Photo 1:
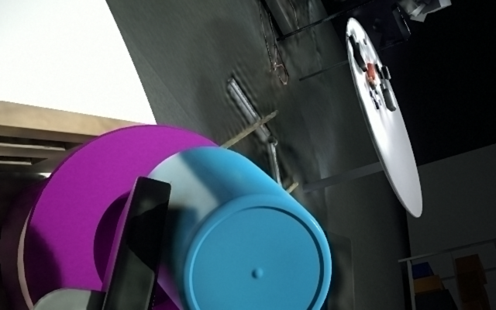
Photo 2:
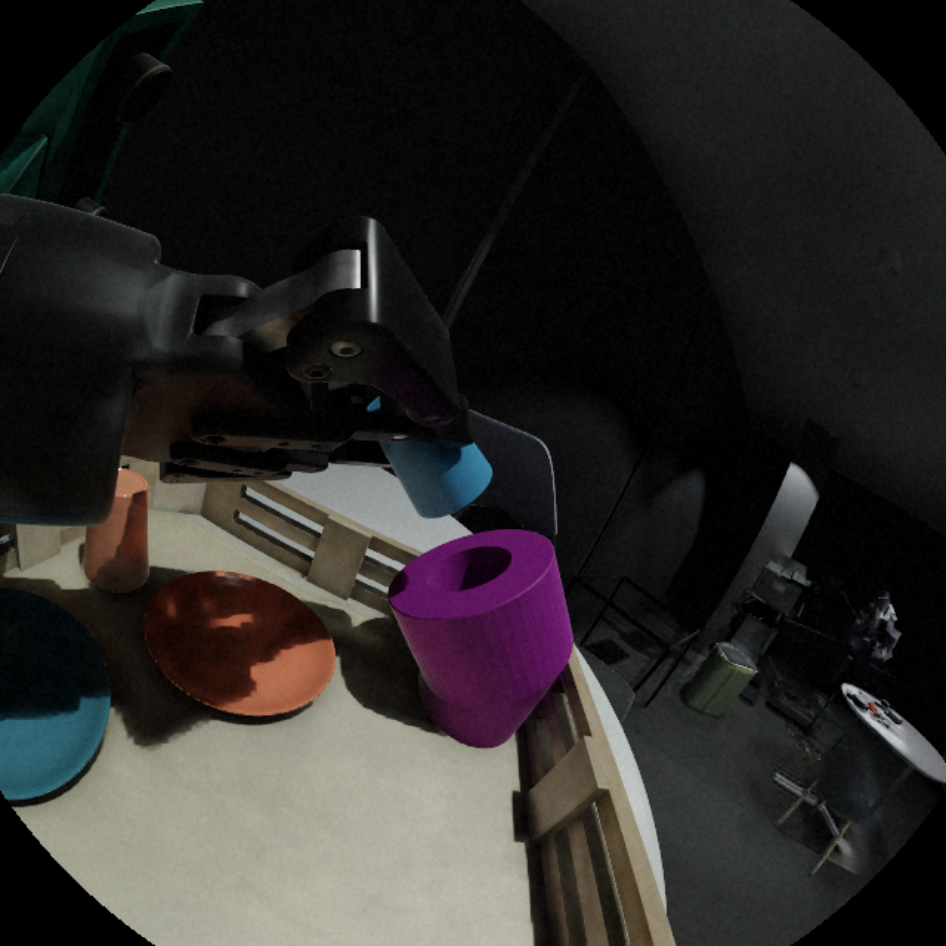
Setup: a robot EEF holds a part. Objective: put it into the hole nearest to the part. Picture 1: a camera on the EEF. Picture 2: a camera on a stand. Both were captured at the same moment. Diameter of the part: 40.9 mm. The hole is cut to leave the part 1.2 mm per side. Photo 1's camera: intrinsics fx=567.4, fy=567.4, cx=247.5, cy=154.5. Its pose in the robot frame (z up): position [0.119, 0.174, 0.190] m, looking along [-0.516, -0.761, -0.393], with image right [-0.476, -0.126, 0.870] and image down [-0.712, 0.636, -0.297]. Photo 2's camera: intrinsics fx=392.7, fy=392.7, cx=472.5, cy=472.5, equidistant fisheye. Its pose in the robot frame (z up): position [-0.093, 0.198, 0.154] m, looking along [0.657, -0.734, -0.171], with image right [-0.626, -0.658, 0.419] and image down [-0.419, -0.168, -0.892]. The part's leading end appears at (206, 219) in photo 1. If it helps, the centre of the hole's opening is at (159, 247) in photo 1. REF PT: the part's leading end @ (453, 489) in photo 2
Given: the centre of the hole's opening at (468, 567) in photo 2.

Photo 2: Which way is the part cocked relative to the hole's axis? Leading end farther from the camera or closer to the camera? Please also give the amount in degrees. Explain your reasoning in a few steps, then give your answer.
If it were straight, the part would be seen about 76° from end-on
It's seen about 63° from end-on
Its rear end leans 76 - 63 = 13° closer to the camera, so its leading end points farther from the camera
So: 13° farther

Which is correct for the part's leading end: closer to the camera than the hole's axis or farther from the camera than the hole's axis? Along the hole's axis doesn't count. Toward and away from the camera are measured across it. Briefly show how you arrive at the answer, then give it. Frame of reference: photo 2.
Photo 2: leading end at (453, 489), hole at (468, 567)
Photo 1: leading end at (206, 219), hole at (159, 247)
Let g be the gap along the axis, d the offset away from photo 2's camera, and s the offset to the right in photo 2
s ≈ 4.6 mm
In photo 2 it looks 36.9 mm out along the axis: 0.9 g + 0.44 d - 0.01 s = 36.9
In photo 1 it looks -4.6 mm across the axis (down is positive): -0.99 d - 0.16 s = -4.6
Solving: g = 39.1 mm, d = 3.9 mm
So: farther

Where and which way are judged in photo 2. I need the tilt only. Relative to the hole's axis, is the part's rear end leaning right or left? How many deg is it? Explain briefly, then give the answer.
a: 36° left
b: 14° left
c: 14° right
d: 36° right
Leading end at (453, 489)
20 mm back along its center line: (432, 455)
If it were straight, that would be at (441, 448)
The difference has a component of 10.3 px left
At about 2.2 px/mm, that's 10.3 / 2.2 = 4.7 mm
Its rear end leans asin(4.7 / 20) = 14° that way, so its leading end points right
So: b
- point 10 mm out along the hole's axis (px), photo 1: (167, 245)
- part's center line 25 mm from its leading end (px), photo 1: (225, 240)
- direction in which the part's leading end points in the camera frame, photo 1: [-0.25, -0.08, 0.96]
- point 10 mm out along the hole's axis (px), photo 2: (462, 549)
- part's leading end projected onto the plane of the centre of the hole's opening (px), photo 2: (476, 561)
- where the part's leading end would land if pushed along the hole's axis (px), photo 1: (168, 231)

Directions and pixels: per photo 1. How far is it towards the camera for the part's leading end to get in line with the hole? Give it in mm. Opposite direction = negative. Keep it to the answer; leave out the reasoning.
4.1
